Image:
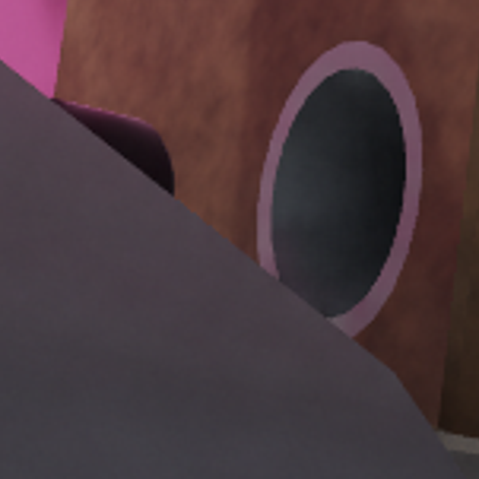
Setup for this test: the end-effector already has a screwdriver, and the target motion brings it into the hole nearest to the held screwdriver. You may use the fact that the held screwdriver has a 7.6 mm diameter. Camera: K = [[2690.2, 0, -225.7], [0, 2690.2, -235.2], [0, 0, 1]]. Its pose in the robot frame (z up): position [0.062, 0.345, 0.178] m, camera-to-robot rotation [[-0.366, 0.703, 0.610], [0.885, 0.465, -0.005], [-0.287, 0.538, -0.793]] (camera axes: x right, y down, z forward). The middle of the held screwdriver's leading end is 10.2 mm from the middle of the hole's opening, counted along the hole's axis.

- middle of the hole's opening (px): (336, 192)
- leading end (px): (136, 197)
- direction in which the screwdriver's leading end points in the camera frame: [0.89, 0.22, 0.41]
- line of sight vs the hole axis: 60°
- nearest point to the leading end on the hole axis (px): (142, 151)
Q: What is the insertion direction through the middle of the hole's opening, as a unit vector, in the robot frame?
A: [0.00, 0.93, -0.38]
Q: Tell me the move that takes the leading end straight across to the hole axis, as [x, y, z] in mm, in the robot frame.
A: [-1.3, -0.6, -1.6]
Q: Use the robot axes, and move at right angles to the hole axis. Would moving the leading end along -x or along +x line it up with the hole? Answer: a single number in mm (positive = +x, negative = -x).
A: -1.3
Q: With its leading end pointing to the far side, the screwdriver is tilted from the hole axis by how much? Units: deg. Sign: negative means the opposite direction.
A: 7
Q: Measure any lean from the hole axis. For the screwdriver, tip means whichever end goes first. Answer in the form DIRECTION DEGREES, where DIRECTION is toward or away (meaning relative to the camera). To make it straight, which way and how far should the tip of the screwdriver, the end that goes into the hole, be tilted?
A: toward 7
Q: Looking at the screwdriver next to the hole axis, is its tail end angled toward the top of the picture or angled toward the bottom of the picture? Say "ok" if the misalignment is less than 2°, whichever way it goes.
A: ok
